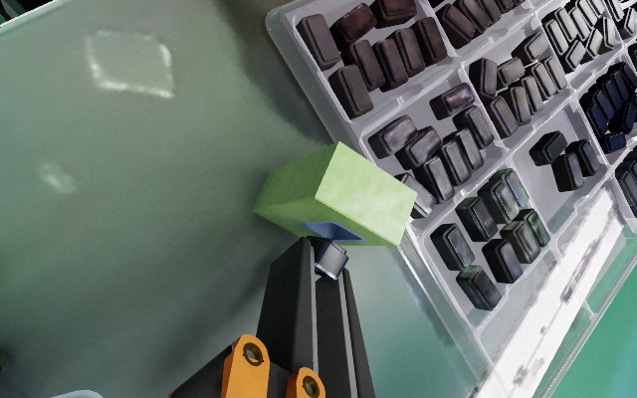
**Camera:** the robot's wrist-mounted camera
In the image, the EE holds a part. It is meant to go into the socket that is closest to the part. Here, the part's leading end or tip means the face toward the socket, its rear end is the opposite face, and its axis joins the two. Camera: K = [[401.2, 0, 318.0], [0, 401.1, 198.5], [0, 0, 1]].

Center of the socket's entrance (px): [331, 232]
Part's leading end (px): [326, 243]
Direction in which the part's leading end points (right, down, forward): [0.51, -0.81, 0.28]
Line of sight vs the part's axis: 78 degrees
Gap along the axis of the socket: 4.1 mm
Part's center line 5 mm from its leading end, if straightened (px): [322, 253]
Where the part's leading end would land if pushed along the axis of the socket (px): [329, 234]
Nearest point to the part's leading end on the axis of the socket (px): [328, 240]

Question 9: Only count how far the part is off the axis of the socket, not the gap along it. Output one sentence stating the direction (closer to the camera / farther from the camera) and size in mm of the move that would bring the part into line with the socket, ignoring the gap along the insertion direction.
Move it 6.2 mm closer to the camera.

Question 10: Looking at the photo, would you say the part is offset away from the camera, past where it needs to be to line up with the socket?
Yes

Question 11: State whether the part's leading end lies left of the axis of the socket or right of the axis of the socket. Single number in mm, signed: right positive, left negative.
-0.3

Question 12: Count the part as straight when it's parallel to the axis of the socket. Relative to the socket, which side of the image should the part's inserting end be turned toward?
Left

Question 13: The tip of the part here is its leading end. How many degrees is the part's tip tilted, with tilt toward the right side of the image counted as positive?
9°

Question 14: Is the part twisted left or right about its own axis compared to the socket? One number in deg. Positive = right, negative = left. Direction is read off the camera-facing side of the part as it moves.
2
